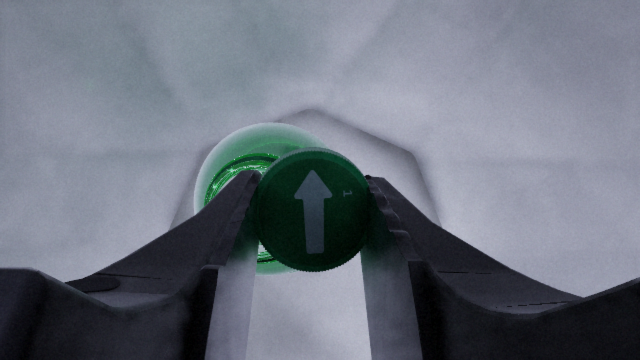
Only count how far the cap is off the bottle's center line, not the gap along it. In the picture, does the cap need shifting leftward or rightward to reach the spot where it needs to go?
It needs shifting leftward.
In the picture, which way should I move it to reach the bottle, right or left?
left
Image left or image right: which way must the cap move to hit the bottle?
Image left
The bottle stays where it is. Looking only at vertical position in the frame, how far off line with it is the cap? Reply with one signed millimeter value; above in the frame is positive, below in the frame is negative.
+2.1 mm
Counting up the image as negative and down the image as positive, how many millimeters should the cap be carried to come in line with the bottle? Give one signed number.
+2.1 mm
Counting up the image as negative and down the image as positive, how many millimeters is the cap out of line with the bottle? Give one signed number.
-2.1 mm
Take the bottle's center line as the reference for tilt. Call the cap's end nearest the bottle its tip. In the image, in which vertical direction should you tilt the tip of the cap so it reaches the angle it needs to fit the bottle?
Down
